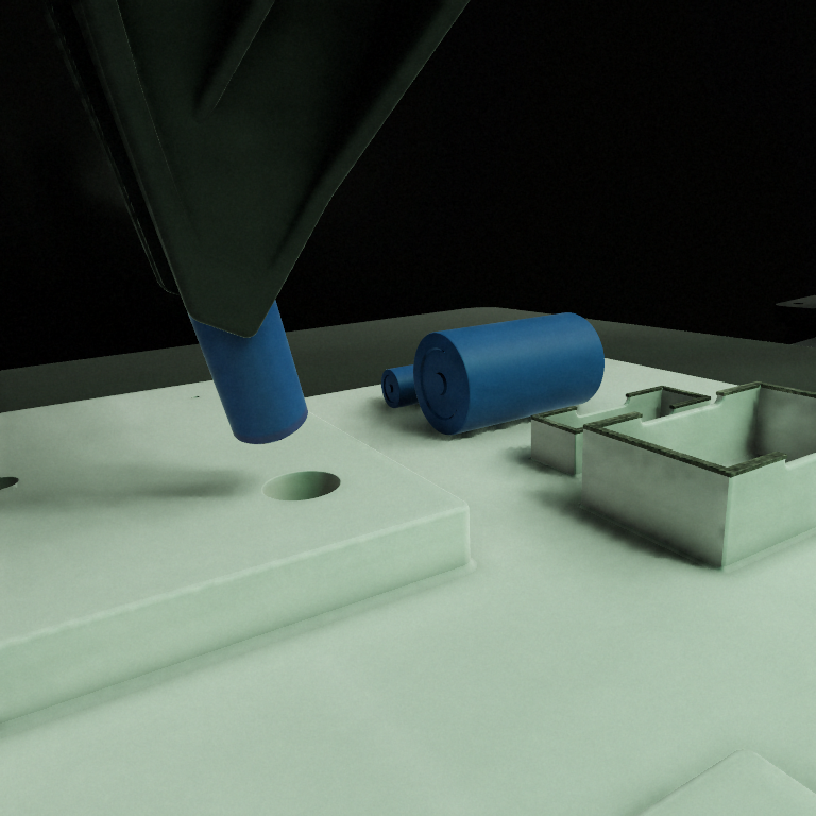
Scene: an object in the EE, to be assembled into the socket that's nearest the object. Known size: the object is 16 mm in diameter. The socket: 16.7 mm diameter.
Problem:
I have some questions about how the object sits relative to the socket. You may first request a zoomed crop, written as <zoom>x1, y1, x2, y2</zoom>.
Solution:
<zoom>130, 260, 420, 550</zoom>
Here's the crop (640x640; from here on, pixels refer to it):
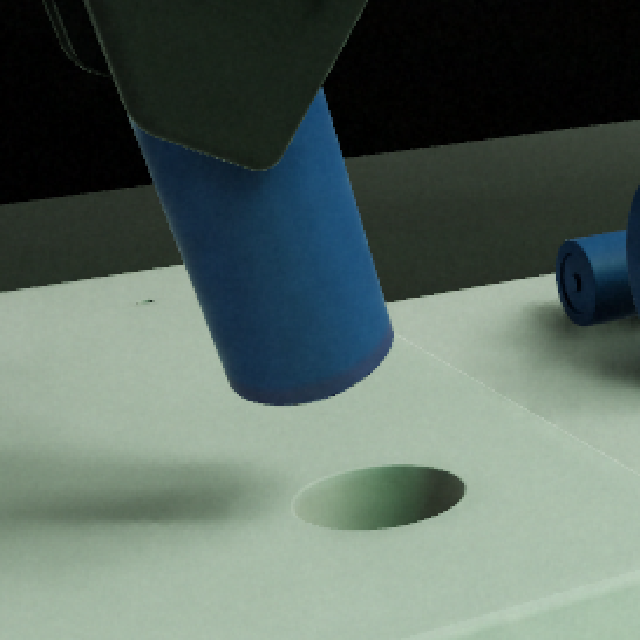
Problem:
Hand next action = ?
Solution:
Swing the object's upper end 10 deg right and 17 deg farther from the camera, pivoting on its lower end. Move the object 5.1 mm right and 3.0 mm farther from the camera. Then push it straight in.
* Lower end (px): (312, 356)
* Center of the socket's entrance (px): (379, 494)
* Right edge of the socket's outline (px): (464, 484)
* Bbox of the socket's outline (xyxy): [293, 464, 463, 528]
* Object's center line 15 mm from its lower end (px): (266, 220)
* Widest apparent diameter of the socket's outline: 172 px
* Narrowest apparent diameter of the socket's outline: 62 px
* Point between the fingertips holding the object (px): (164, 114)
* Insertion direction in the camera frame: [0.05, 0.96, 0.27]
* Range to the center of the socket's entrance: 15.3 cm
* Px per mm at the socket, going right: 10.2
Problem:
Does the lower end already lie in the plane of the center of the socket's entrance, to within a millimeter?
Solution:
No
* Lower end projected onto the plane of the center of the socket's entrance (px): (328, 512)
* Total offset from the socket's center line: 5.9 mm
